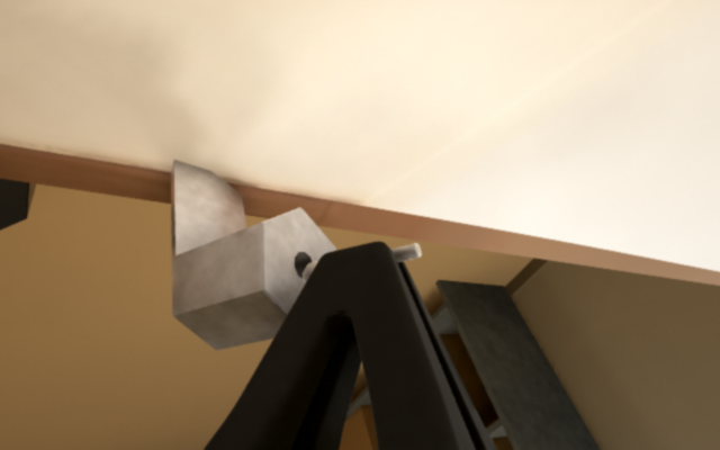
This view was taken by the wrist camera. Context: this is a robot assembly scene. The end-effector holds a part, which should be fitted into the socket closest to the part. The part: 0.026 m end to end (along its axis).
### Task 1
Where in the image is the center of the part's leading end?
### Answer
(307, 277)
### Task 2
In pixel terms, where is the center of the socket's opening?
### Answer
(304, 266)
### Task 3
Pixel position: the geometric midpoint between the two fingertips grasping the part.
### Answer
(363, 256)
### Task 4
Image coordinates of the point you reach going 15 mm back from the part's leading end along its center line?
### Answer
(368, 262)
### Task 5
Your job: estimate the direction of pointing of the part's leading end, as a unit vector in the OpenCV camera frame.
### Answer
[-0.86, 0.24, 0.44]
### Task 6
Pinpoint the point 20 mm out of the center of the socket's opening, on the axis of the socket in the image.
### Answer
(379, 243)
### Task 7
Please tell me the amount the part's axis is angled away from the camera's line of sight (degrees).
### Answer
56
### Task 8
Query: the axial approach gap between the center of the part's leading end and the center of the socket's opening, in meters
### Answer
0.003
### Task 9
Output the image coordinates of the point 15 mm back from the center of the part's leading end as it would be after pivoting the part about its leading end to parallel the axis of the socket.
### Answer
(365, 260)
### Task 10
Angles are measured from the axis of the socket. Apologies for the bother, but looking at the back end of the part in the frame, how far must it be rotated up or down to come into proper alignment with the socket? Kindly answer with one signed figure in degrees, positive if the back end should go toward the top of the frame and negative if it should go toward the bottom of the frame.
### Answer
+2°
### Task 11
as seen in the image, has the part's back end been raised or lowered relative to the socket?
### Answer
it's been lowered.
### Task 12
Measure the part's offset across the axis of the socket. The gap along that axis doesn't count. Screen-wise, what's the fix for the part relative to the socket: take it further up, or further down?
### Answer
Take it further up on the screen.
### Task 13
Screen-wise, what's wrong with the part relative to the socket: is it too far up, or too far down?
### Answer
It's too far down on the screen.
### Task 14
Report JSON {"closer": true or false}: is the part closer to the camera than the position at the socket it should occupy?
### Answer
{"closer": true}
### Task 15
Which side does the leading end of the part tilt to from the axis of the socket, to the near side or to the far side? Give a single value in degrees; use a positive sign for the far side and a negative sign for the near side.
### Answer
-4
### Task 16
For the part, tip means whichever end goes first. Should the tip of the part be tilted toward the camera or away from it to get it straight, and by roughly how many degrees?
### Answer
Away from the camera, 4°
